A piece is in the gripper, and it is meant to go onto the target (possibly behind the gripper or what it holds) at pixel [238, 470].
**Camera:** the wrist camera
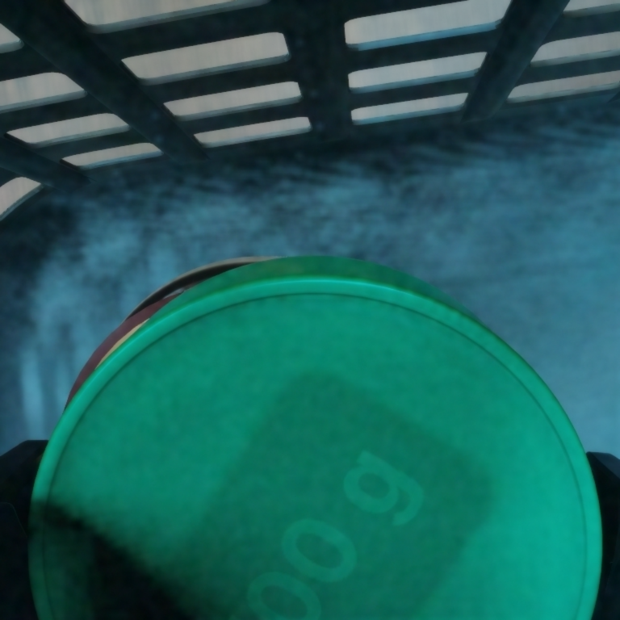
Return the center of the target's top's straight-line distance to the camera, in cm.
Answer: 11.4 cm
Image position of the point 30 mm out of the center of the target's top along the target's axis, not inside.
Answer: [195, 551]
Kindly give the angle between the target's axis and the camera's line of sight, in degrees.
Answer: 20°
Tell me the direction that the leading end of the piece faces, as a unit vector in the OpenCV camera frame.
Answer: [0.00, -0.15, 0.99]
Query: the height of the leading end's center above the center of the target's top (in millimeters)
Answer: 10.0 mm
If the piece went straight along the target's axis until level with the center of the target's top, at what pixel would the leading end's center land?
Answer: [317, 470]
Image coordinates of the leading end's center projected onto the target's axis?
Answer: [227, 492]
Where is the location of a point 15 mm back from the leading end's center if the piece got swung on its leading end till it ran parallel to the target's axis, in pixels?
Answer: [306, 534]
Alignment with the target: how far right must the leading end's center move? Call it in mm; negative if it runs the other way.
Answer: -11.7
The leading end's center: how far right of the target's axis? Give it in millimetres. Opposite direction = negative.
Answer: +11.7
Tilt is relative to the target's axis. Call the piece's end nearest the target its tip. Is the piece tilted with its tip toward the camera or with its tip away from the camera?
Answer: It's tilted 3° with its tip toward the camera.
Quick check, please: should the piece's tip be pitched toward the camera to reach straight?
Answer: No
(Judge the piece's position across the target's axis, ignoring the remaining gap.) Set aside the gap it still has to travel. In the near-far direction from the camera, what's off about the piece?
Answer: It's too near the camera.
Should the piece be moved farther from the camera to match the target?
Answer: Yes
